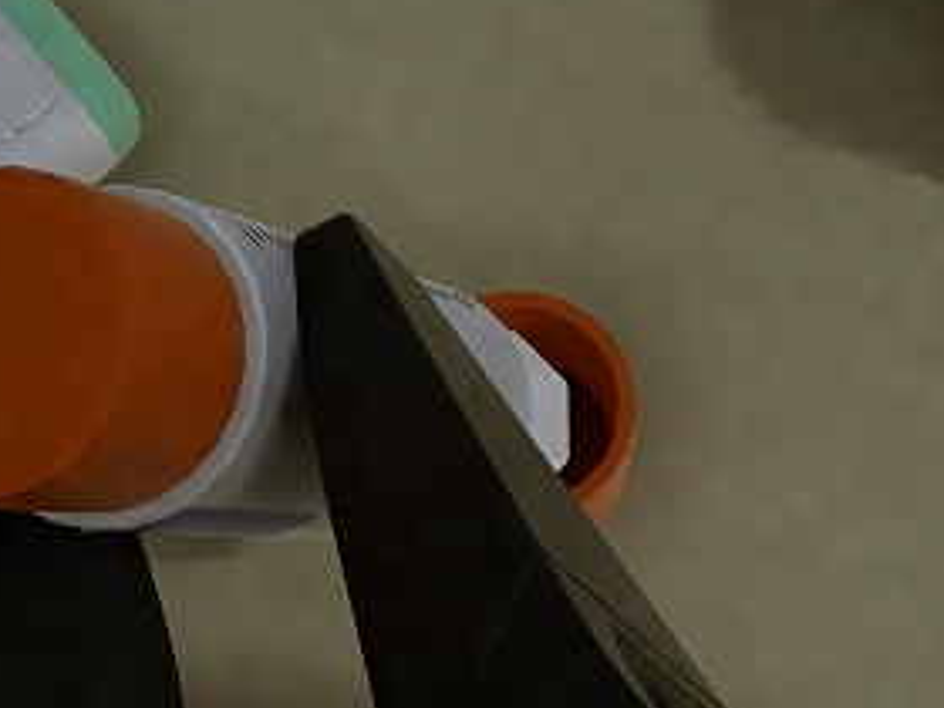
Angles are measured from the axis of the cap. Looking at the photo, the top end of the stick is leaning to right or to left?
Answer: left

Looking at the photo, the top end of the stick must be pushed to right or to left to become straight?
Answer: right

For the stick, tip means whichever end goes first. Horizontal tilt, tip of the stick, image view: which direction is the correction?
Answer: Left

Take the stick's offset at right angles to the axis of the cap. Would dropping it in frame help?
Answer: No

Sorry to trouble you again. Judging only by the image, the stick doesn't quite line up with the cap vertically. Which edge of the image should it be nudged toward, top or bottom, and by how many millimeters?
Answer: Top, 3 mm

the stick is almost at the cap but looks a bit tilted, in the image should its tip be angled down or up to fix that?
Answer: its tip should be angled down.

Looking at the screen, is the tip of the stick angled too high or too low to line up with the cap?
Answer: Too high

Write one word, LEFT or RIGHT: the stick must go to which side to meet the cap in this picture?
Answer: RIGHT

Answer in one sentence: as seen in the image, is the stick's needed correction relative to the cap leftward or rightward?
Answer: Its needed correction is rightward.

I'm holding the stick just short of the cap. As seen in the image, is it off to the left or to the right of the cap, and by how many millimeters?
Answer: To the left, 3 mm
